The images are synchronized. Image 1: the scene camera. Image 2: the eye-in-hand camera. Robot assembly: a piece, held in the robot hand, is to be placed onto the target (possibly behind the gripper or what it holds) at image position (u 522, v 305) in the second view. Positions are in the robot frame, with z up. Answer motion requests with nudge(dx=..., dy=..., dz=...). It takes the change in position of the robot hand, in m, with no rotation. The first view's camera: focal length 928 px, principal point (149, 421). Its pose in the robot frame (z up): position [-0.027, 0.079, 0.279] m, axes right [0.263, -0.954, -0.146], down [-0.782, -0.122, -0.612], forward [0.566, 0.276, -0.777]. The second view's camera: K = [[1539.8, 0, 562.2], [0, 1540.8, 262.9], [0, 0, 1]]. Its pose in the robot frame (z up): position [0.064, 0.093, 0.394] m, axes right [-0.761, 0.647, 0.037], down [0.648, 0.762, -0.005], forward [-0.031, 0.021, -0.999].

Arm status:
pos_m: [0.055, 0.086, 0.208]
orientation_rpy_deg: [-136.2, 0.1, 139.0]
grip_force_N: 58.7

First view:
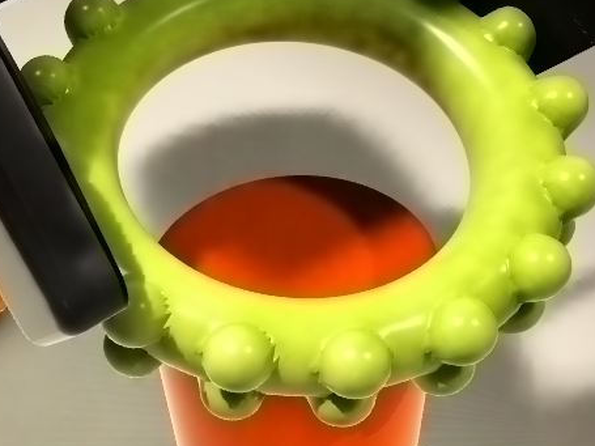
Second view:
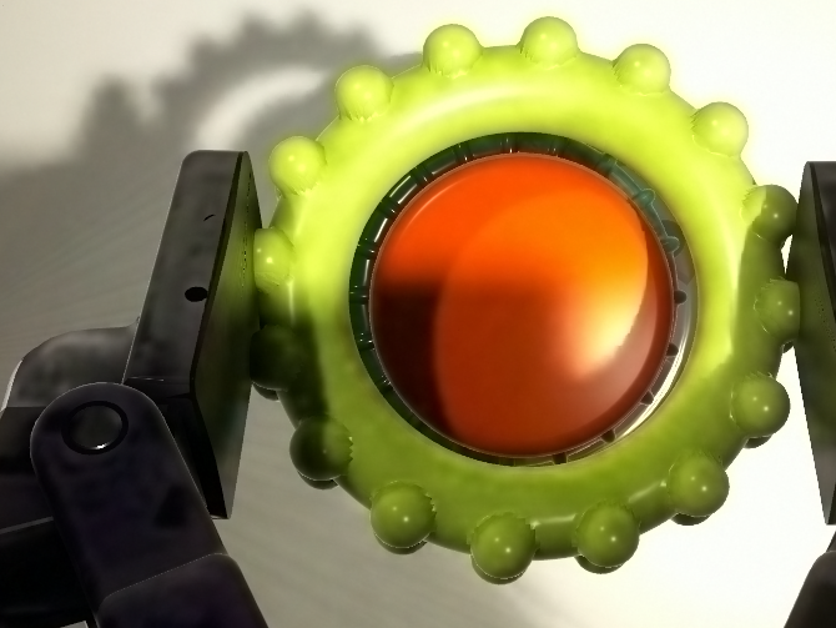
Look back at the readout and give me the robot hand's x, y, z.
[0.055, 0.086, 0.208]
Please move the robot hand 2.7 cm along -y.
nudge(dx=0.000, dy=-0.027, dz=0.000)
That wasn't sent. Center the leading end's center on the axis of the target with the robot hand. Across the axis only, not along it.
nudge(dx=0.000, dy=0.000, dz=0.000)
